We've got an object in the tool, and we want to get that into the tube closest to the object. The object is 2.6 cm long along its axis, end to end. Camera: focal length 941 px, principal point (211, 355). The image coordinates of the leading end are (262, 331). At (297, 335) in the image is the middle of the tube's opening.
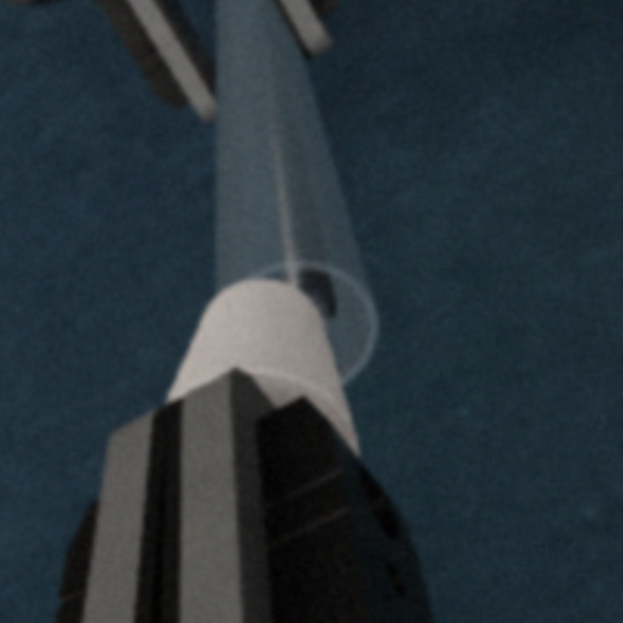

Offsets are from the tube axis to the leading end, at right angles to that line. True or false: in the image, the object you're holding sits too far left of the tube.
True
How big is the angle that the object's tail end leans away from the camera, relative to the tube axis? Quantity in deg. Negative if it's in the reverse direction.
-1
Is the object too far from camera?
No
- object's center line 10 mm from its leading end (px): (259, 374)
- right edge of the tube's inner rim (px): (369, 326)
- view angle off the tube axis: 31 degrees
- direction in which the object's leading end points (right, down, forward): [0.08, -0.52, 0.85]
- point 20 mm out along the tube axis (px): (310, 426)
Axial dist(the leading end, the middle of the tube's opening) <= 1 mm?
no
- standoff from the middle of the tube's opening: 4.1 mm
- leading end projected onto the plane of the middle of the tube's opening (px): (261, 314)
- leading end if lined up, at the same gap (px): (299, 351)
